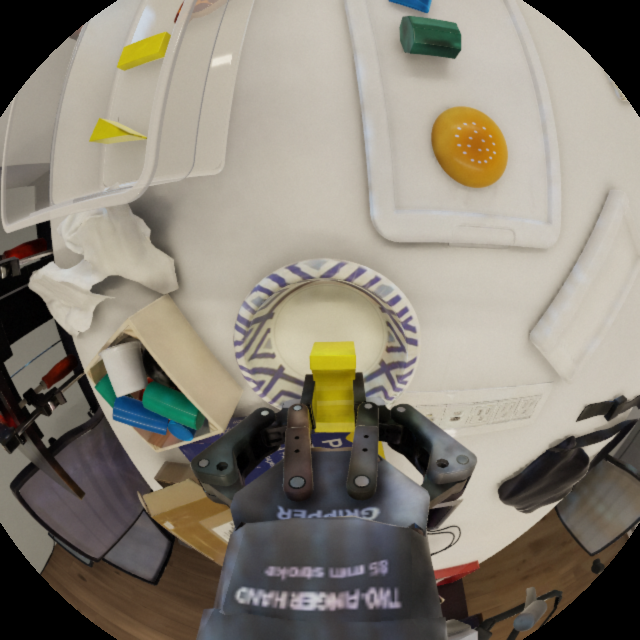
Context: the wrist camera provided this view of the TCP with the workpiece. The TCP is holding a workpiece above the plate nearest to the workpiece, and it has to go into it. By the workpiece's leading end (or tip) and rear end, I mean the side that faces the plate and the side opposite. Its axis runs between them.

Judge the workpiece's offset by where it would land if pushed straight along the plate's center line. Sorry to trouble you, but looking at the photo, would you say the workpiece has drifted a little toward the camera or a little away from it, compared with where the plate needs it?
away

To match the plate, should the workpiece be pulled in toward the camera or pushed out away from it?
Pulled in

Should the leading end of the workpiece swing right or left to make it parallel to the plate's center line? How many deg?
1 degree left

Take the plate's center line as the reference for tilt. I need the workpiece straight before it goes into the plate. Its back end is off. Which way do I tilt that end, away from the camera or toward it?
Away from the camera.

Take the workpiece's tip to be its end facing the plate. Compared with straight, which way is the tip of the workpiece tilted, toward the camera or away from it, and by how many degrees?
Away from the camera, 10°

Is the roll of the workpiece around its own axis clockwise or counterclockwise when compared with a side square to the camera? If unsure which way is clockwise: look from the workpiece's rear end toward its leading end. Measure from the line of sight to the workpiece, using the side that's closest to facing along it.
counterclockwise

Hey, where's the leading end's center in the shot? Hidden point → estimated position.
[335, 378]

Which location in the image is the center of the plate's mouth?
[326, 359]

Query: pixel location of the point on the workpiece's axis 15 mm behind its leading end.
[334, 387]

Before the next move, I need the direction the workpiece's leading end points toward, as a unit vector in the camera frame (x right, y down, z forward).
[0.08, -0.23, 0.97]

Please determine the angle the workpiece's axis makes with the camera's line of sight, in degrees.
26

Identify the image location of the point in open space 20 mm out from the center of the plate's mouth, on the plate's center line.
[324, 374]

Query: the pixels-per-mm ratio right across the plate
1.3

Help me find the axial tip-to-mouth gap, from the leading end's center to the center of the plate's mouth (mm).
10.5

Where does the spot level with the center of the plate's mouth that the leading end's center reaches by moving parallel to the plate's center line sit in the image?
[335, 370]

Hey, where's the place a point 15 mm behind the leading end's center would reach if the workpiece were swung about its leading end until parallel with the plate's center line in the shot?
[334, 390]

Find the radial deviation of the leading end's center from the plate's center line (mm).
12.8

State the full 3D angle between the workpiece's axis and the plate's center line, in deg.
10
